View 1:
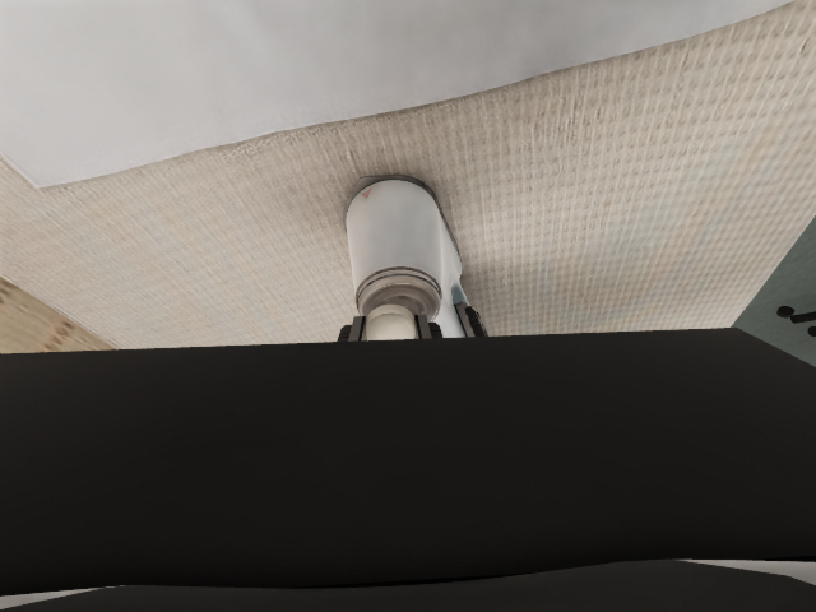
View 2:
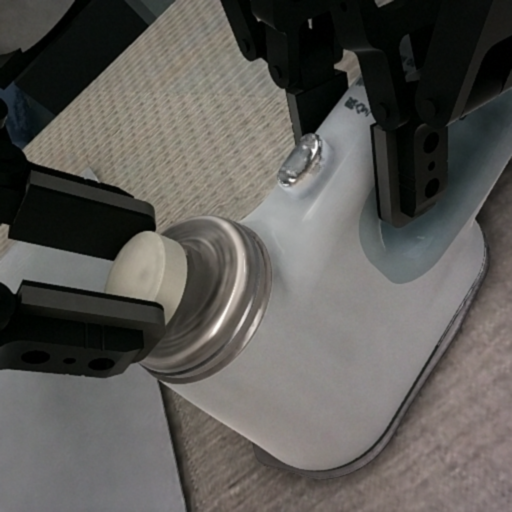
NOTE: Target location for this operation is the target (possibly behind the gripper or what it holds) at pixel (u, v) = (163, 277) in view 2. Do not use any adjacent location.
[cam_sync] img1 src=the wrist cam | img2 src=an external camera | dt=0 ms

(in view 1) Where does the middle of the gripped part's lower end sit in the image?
(390, 324)
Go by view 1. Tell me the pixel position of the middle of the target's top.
(400, 318)
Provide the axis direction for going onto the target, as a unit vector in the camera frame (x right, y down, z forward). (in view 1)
[-0.06, -0.74, 0.67]
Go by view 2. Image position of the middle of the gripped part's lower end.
(154, 288)
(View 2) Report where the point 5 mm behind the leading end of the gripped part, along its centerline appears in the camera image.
(140, 283)
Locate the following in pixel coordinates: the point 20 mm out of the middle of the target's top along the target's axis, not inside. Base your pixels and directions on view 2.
(115, 248)
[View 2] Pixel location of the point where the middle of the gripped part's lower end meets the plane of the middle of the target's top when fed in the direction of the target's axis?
(164, 293)
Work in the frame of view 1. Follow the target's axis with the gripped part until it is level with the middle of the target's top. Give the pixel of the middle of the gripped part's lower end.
(390, 319)
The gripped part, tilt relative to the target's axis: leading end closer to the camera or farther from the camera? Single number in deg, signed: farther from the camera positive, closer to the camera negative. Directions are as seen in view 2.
-8
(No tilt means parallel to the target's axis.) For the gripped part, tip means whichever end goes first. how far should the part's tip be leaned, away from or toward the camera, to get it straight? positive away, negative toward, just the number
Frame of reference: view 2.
+8°
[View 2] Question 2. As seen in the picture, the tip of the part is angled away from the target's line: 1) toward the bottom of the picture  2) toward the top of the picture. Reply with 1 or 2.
2
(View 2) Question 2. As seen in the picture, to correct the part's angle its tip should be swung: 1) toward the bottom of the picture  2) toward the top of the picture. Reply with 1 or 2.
1
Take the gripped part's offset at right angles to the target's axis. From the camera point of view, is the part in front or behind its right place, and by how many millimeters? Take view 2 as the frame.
In front, 4.3 mm
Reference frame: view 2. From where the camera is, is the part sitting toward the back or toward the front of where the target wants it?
front
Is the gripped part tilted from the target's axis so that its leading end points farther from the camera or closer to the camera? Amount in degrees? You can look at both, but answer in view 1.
farther, 12 deg
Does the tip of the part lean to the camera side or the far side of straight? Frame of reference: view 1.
It leans to the far side, by 12°.
